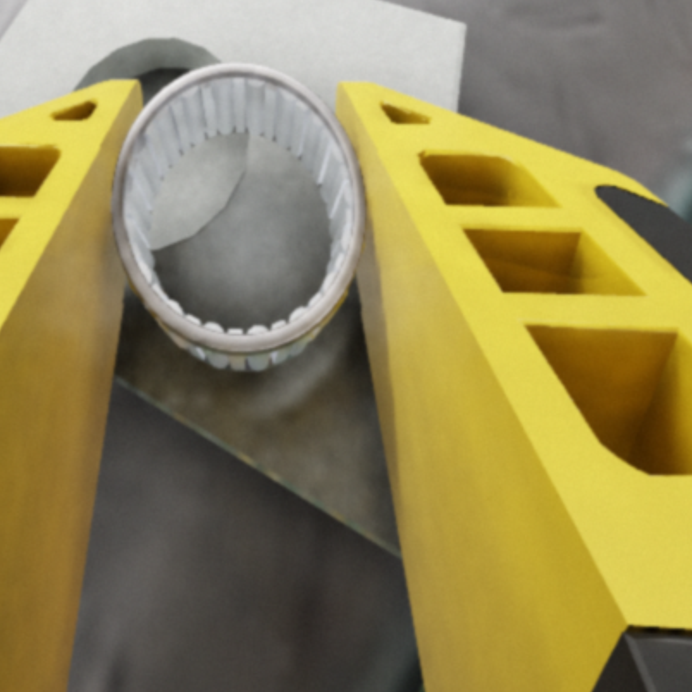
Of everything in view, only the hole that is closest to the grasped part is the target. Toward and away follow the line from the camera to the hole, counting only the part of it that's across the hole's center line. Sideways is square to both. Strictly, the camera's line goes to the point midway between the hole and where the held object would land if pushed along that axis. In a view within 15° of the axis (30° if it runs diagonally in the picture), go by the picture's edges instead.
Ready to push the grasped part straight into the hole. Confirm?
Not yet. Swing the grasped part's back end 3.7 deg left, pivoting on its lower end. Shift the grasped part 6.5 mm left and 22.5 mm to the far side. Then slide it straight in.

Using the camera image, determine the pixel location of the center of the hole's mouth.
[150, 130]

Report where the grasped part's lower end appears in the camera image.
[240, 231]

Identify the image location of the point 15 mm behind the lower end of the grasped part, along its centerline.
[237, 201]

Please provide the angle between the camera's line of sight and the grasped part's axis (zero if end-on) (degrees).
12.9

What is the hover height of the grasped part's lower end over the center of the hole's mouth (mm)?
4.6

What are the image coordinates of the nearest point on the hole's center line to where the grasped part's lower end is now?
[145, 120]

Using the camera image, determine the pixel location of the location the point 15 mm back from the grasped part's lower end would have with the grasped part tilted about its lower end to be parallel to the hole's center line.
[230, 202]

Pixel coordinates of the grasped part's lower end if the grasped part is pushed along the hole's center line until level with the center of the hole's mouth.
[242, 238]
